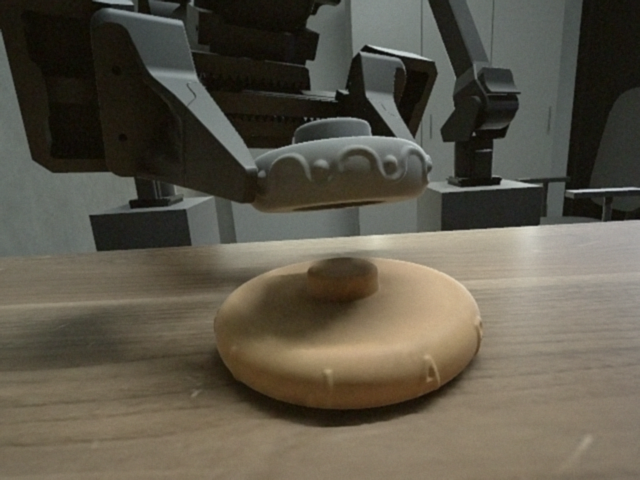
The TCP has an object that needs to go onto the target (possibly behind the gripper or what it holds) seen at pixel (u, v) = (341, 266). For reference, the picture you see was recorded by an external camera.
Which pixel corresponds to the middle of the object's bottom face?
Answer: [338, 206]
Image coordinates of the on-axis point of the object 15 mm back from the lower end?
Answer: [334, 161]
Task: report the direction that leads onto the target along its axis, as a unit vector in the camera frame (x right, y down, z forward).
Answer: [0.06, 0.97, 0.24]
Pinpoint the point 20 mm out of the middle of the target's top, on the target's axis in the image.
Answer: [338, 212]
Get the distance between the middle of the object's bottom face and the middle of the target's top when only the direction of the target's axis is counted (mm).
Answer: 22.8
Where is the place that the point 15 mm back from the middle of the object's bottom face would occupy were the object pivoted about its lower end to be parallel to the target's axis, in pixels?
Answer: [336, 160]
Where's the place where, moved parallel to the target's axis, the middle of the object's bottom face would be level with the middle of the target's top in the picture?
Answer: [342, 269]
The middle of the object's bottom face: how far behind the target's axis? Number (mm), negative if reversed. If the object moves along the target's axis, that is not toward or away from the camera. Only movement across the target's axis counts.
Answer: -4.1
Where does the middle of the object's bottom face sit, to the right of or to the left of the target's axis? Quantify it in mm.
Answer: 0.0 mm
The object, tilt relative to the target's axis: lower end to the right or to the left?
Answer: right
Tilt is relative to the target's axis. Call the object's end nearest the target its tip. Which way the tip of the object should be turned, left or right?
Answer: It should be turned to the left.
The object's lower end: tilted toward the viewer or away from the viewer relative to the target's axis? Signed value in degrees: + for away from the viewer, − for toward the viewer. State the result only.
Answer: -12
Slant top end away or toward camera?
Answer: toward
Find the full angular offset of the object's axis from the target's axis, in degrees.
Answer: 12
